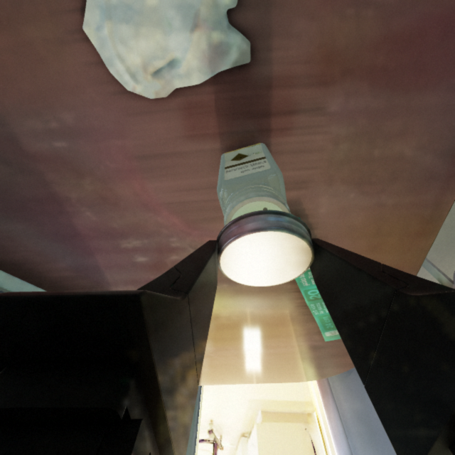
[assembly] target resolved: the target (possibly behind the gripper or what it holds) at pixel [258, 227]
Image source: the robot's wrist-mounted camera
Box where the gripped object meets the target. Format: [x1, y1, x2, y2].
[170, 120, 340, 290]
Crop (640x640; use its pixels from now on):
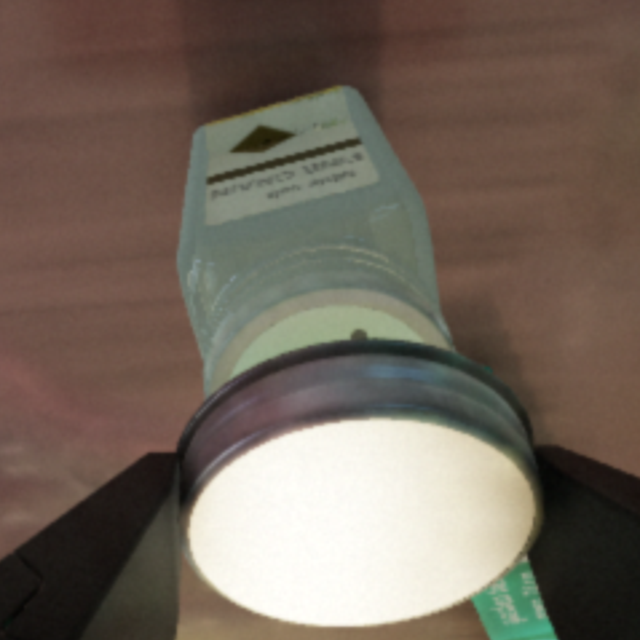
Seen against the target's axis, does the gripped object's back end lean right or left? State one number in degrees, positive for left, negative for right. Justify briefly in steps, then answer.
Leading end at [349, 469]
10 mm back along its center line: [357, 533]
If it were straight, that would be at [360, 520]
The difference has a component of 4.9 px left
At about 8.54 px/mm, that's 4.9 / 8.54 = 0.6 mm
Its back end leans asin(0.6 / 10) = 3° that way, so its leading end points right
Final answer: 3
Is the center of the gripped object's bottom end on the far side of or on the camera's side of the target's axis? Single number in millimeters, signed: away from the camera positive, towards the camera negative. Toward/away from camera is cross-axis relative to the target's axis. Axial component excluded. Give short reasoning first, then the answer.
Leading end at [349, 469], target at [334, 403]
Gap along the axis ≈ 21.7 mm
Pushed straight on, it lands at [331, 380]
Its miss has a component of 23.6 px towards the camera
Scale that way ≈ 5.6 px/mm
Offset = 23.6 / 5.6 = 4.2 mm
Final answer: -4.2
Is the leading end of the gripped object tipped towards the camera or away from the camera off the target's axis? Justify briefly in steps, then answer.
Leading end at [349, 469]
10 mm back along its center line: [357, 533]
If it were straight, that would be at [360, 520]
The difference has a component of 13.0 px away from the camera
At about 6.38 px/mm, that's 13.0 / 6.38 = 2.0 mm
Its back end leans asin(2.0 / 10) = 12° that way, so its leading end points towards the camera
Final answer: towards
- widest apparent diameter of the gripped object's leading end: 360 px
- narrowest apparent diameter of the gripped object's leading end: 231 px
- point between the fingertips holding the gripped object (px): [330, 488]
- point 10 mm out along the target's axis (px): [342, 441]
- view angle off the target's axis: 34°
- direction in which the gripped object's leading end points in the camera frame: [0.02, -0.71, 0.70]
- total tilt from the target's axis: 12°
